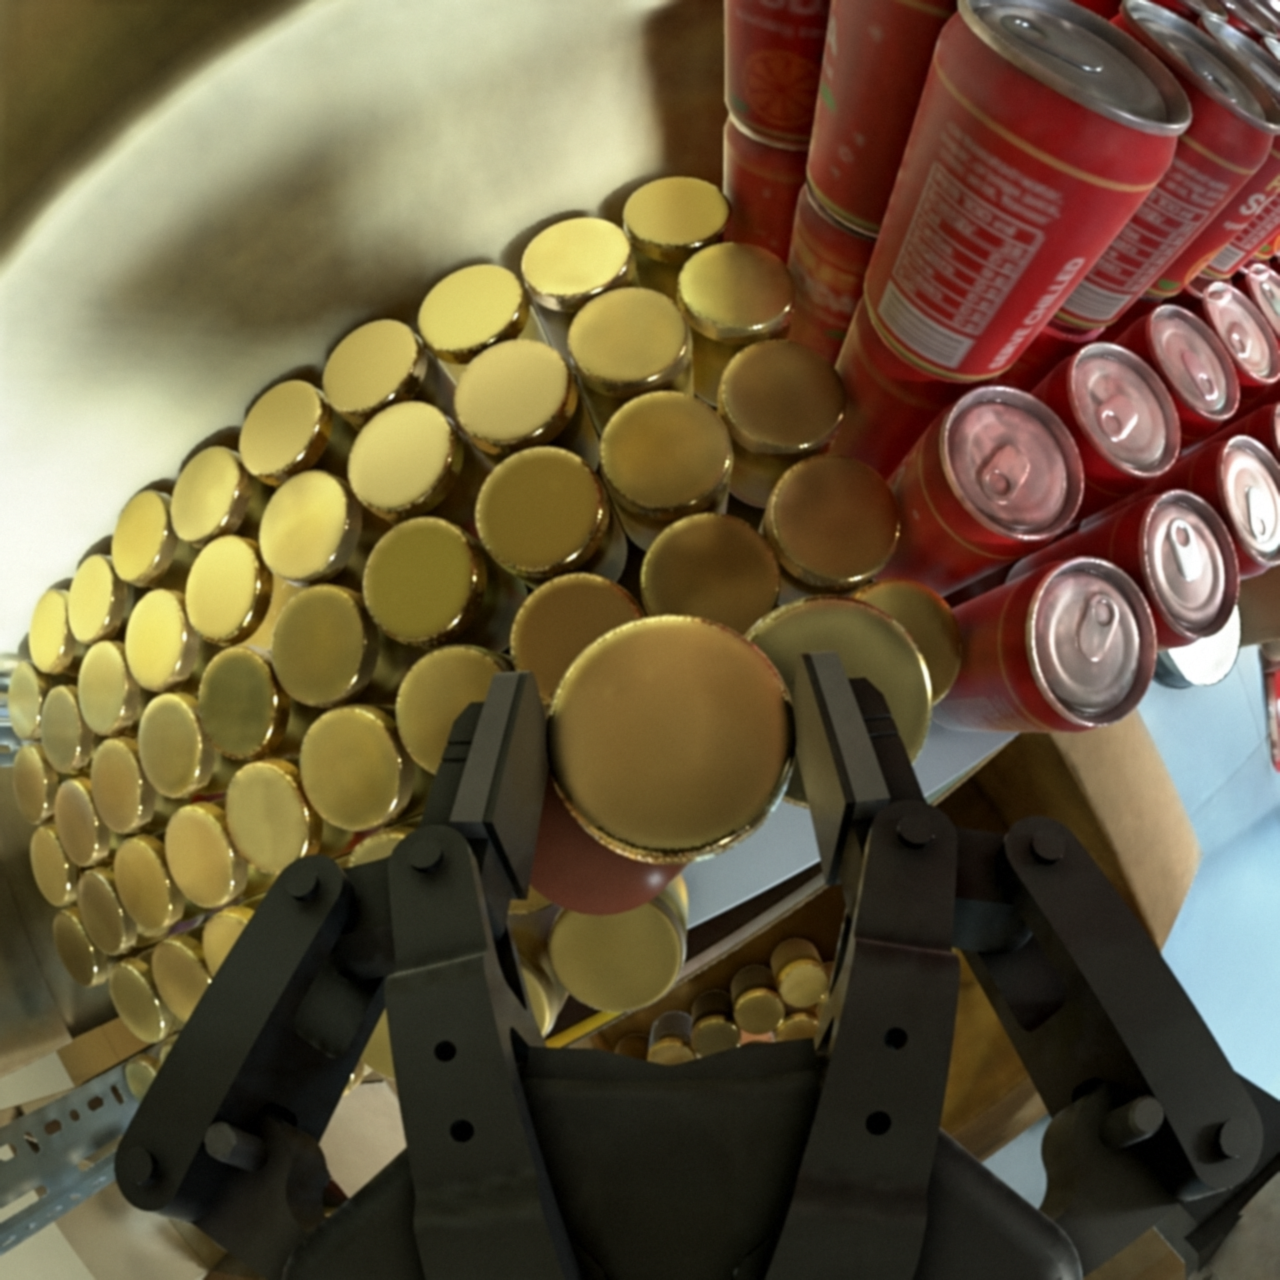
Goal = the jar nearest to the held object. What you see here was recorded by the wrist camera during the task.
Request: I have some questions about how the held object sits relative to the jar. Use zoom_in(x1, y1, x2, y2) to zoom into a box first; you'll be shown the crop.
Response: zoom_in(370, 440, 930, 1000)
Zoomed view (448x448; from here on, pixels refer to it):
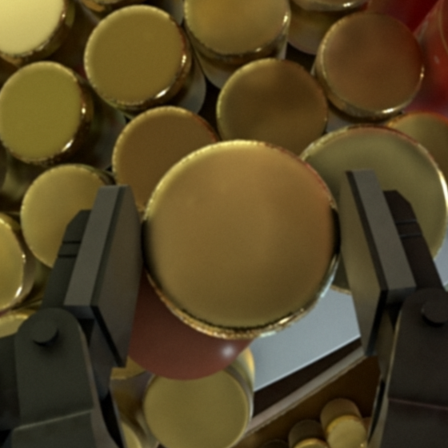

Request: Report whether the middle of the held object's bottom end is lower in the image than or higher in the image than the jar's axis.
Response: higher

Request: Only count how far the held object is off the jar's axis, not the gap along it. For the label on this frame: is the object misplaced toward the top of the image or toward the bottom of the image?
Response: Top

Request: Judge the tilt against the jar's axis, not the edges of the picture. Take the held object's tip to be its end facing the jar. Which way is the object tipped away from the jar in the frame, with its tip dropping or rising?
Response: dropping

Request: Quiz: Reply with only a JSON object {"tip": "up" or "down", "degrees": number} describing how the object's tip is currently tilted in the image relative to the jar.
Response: {"tip": "down", "degrees": 17}
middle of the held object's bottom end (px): (241, 241)
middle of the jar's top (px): (179, 310)
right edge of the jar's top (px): (255, 311)
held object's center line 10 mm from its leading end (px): (239, 231)
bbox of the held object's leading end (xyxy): [145, 152, 338, 339]
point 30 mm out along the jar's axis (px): (158, 334)
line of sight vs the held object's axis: 14°
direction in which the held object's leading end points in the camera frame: [0.09, 0.39, 0.92]

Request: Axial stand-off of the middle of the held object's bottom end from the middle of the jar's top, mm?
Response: Hard to tell when looking along the axis: probably 3 to 18 mm. A look from the side would help.
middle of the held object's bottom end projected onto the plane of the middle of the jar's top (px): (243, 239)
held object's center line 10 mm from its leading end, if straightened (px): (239, 243)
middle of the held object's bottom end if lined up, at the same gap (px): (172, 318)
